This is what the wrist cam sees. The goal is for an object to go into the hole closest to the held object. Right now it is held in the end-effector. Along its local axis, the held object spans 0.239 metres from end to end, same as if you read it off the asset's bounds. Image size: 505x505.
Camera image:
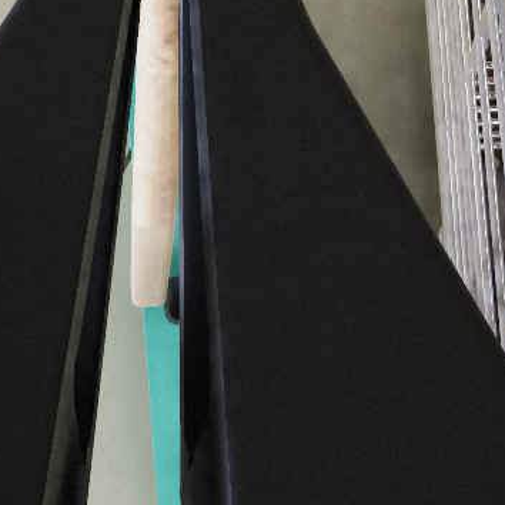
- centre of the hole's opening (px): (188, 299)
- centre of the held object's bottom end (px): (148, 290)
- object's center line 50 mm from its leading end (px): (150, 243)
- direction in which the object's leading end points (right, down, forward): [0.05, 0.31, 0.95]
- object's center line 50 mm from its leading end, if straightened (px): (122, 245)
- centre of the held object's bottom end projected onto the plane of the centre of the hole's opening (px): (149, 292)

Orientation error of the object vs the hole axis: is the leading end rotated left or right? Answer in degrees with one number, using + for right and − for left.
-6.9

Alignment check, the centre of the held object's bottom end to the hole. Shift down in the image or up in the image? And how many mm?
down, 2 mm
